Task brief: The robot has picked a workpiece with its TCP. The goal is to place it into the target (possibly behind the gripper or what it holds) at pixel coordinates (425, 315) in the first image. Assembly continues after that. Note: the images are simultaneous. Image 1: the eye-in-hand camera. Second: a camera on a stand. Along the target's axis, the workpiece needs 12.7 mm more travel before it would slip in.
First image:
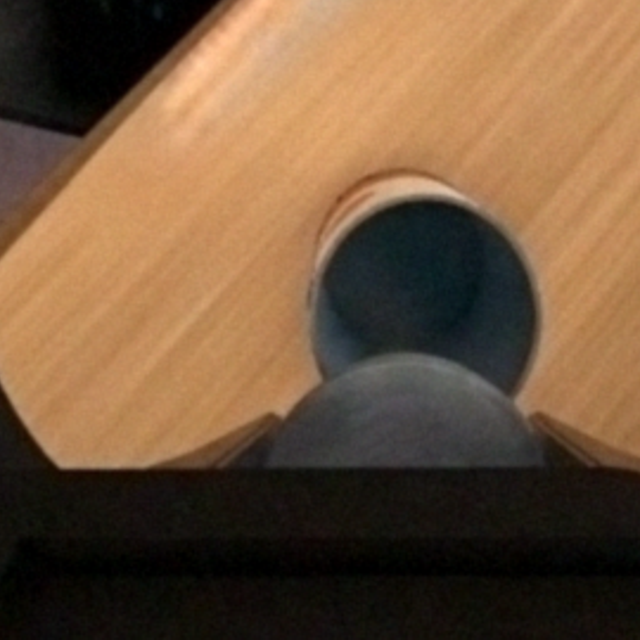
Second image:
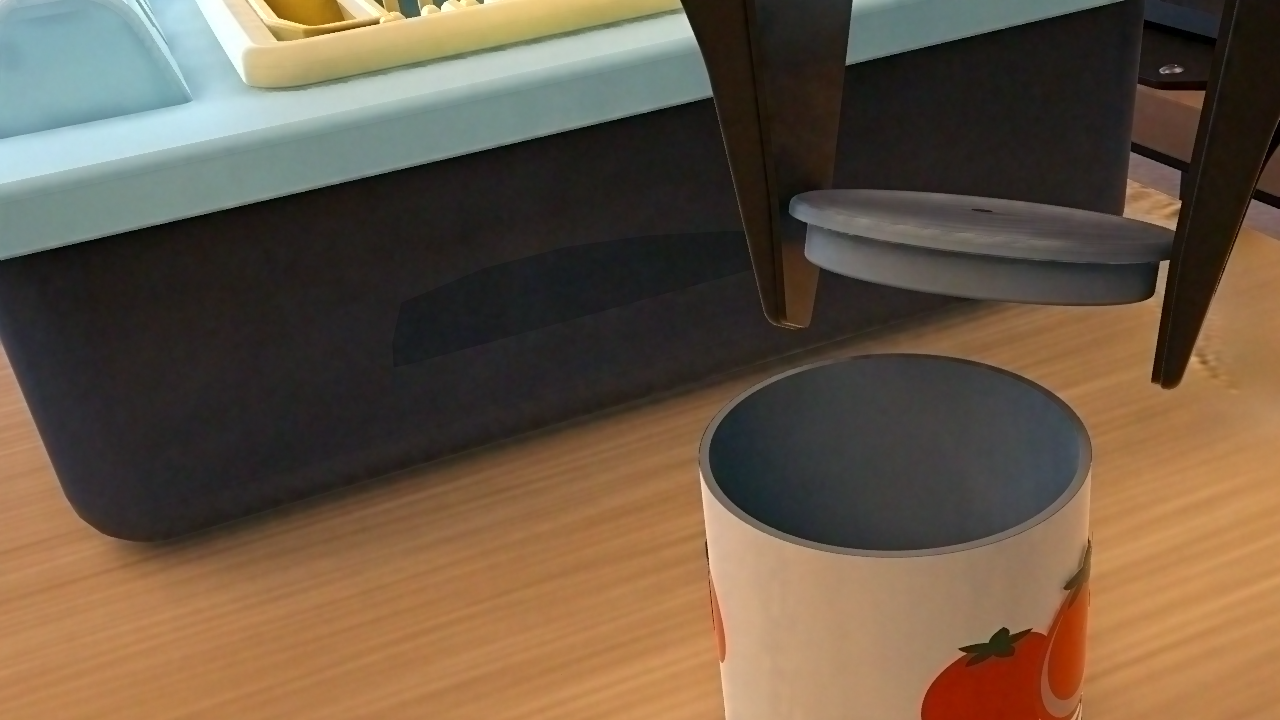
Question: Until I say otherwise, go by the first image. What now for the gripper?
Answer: Swing the workpiece's tail end 8° right and 16° to the near side, pivoting on its leading end. Move the workpiece 11 mm right and 18 mm to the near side. Then push it straight in.
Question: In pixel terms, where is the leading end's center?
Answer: [404, 467]
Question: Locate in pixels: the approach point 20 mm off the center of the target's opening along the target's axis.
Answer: [439, 346]
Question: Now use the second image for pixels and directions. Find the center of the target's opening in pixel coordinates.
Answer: [890, 443]
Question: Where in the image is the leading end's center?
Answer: [974, 272]
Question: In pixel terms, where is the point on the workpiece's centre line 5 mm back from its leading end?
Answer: [980, 231]
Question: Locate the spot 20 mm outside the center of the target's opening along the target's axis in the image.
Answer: [885, 285]
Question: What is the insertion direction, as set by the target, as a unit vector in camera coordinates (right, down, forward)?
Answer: [0.11, 0.88, 0.46]
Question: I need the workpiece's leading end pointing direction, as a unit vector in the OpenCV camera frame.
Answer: [-0.08, 0.97, 0.23]
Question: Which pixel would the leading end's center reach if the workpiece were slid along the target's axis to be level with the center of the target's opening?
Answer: [974, 364]
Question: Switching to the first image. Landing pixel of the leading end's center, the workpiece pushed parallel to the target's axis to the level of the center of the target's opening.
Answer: [399, 436]
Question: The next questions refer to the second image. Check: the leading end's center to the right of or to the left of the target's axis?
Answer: Right
